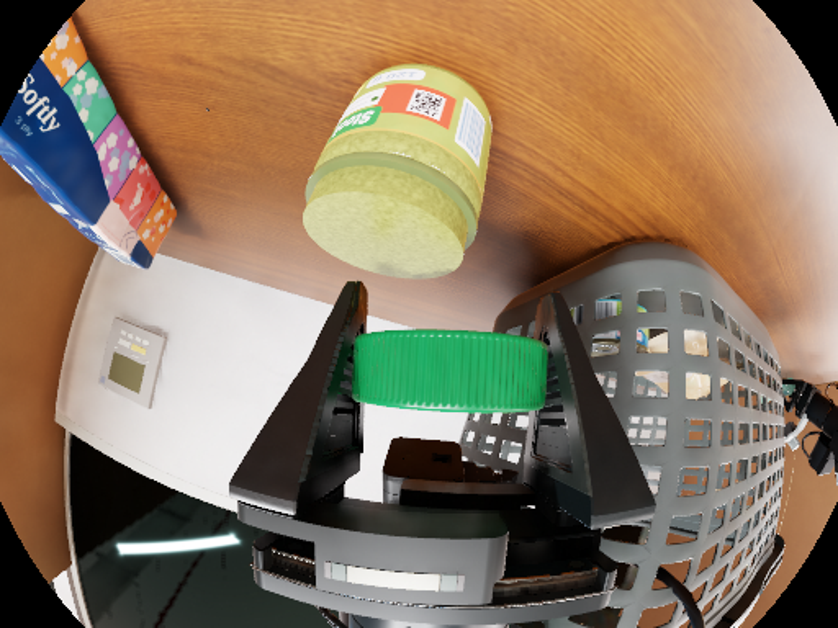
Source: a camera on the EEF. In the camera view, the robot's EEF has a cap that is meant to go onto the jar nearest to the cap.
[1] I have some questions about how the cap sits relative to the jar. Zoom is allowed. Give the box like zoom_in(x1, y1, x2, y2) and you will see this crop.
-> zoom_in(190, 70, 710, 590)
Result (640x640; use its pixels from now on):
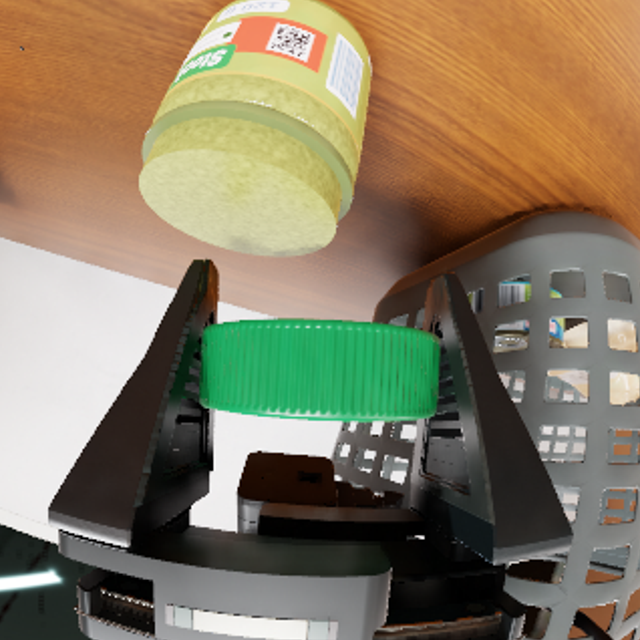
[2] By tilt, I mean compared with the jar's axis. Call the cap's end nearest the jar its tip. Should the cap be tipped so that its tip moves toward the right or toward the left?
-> Its tip should move toward the right.
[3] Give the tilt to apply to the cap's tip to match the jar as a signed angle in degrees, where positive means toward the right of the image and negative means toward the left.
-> +8.6°
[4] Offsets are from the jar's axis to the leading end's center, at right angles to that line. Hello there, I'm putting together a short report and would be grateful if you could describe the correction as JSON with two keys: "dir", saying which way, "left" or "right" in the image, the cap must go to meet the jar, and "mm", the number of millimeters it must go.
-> {"dir": "left", "mm": 32.0}
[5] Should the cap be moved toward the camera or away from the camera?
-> toward the camera
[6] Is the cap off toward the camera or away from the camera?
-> away from the camera
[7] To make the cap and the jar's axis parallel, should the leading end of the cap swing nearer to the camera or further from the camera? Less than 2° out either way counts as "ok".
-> Further
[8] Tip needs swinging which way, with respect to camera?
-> Away from the camera.
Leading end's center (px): [321, 340]
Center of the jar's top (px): [234, 214]
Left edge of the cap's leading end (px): [203, 331]
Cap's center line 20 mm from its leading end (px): [317, 411]
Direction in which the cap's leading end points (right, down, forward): [0.06, -0.97, 0.22]
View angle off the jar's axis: 63.3°
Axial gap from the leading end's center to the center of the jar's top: 29.0 mm
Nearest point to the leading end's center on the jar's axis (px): [207, 309]
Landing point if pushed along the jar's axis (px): [337, 247]
